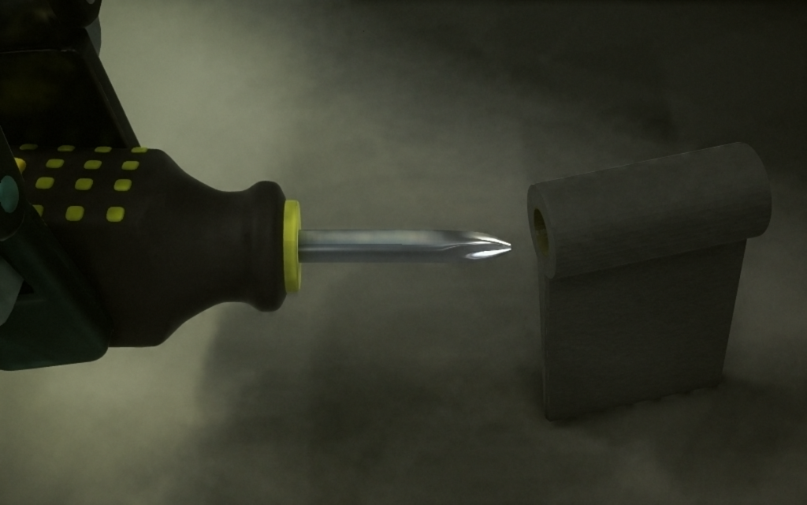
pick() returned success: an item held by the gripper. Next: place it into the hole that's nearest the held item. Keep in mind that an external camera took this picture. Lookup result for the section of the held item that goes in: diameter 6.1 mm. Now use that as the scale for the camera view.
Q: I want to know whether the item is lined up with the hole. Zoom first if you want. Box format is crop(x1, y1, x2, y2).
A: crop(360, 130, 610, 380)
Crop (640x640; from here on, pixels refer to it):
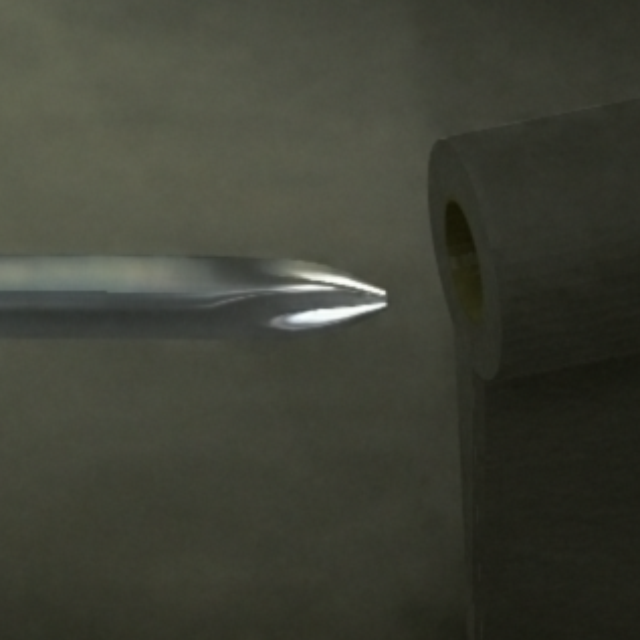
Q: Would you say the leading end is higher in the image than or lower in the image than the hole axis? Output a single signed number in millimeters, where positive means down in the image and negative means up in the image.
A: 2
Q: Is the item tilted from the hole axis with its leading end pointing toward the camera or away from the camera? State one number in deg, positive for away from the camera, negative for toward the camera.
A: 0
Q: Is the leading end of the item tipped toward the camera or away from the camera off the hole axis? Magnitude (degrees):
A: 0 degrees
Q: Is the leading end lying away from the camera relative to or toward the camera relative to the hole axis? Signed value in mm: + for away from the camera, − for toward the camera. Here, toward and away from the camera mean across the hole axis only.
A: 1
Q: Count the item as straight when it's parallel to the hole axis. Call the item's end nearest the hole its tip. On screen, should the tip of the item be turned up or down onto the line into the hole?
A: up
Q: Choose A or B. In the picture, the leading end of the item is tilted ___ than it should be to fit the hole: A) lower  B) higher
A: A
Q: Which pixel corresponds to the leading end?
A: (385, 299)
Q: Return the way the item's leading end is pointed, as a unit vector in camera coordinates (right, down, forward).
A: [1.00, 0.01, 0.06]
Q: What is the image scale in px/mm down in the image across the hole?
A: 13.9
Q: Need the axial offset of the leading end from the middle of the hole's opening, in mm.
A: 6 mm
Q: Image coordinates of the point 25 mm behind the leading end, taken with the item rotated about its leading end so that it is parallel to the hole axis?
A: (46, 369)
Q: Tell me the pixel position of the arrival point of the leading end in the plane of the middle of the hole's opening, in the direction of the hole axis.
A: (466, 283)
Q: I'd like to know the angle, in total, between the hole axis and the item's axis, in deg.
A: 12 degrees
